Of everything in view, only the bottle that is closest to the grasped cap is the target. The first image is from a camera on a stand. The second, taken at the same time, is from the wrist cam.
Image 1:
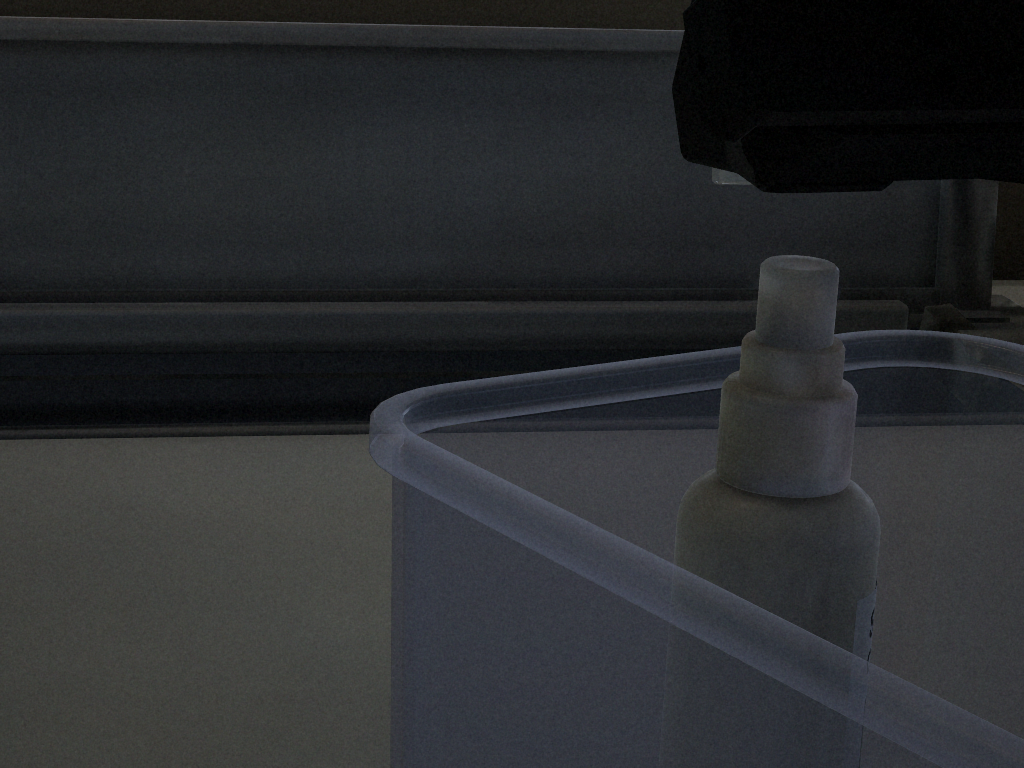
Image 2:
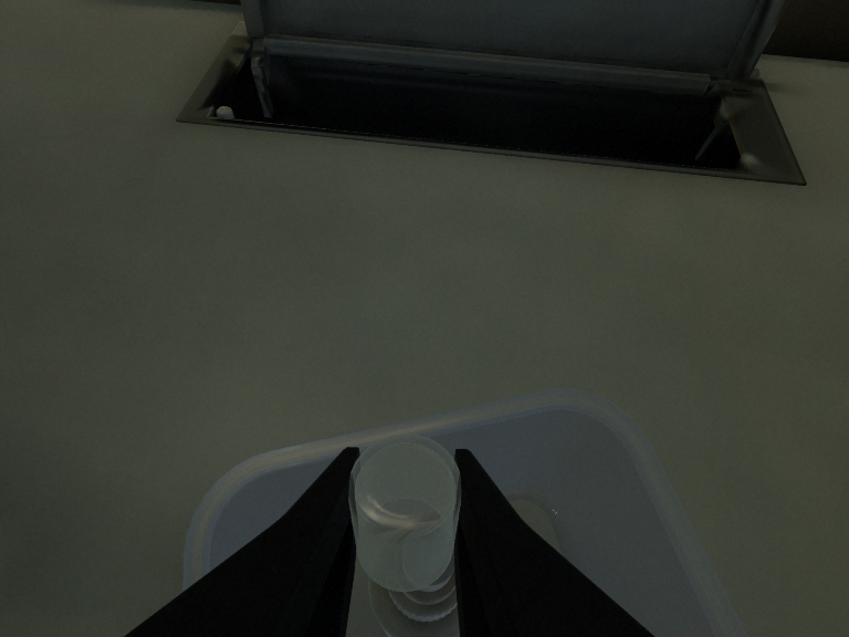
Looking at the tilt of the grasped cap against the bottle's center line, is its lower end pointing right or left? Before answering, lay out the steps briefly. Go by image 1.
Lower end at [775, 183]
10 mm back along its center line: [775, 124]
If it were straight, that would be at [780, 125]
The difference has a component of 5.1 px left
At about 5.92 px/mm, that's 5.1 / 5.92 = 0.9 mm
Its top leans asin(0.9 / 10) = 5° that way, so its lower end points right
So: right
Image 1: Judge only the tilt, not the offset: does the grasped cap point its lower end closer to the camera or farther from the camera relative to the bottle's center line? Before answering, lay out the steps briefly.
If it were straight, the grasped cap would be seen about 79° from end-on
It's seen about 89° from end-on
Its top leans 89 - 79 = 10° farther from the camera, so its lower end points closer to the camera
So: closer
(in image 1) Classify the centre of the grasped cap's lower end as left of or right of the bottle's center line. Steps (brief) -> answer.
Lower end at [775, 183], bottle at [800, 263]
Gap along the axis ≈ 14.0 mm
Pushed straight on, it lands at [769, 263]
Its miss has a component of 31.2 px left
Scale that way ≈ 5.84 px/mm
Offset = 31.2 / 5.84 = 5.3 mm
So: left
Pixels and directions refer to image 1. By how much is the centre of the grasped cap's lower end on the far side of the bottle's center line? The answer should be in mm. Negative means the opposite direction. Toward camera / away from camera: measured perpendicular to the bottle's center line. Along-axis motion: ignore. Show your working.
Lower end at [775, 183], bottle at [800, 263]
Gap along the axis ≈ 14.0 mm
Pushed straight on, it lands at [769, 263]
Its miss has a component of 3.1 px closer to the camera
Scale that way ≈ 1.26 px/mm
Offset = 3.1 / 1.26 = 2.5 mm
So: -2.5
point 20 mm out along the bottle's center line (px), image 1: [810, 148]
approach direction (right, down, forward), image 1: [-0.05, 0.96, 0.27]
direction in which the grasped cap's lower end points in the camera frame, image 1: [0.01, 1.00, 0.08]
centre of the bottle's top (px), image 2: [429, 553]
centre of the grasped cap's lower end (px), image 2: [405, 540]
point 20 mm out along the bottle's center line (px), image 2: [432, 535]
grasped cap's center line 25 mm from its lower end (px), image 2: [405, 485]
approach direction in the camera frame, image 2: [-0.02, 0.56, 0.83]
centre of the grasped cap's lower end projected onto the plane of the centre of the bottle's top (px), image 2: [405, 552]
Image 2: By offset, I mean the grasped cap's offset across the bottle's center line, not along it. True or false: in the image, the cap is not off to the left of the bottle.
False
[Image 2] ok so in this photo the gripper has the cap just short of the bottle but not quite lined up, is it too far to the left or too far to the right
too far to the left
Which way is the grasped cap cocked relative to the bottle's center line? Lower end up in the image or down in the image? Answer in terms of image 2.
down
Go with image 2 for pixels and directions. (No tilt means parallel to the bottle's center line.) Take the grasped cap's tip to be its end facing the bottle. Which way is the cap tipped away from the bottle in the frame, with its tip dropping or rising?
dropping
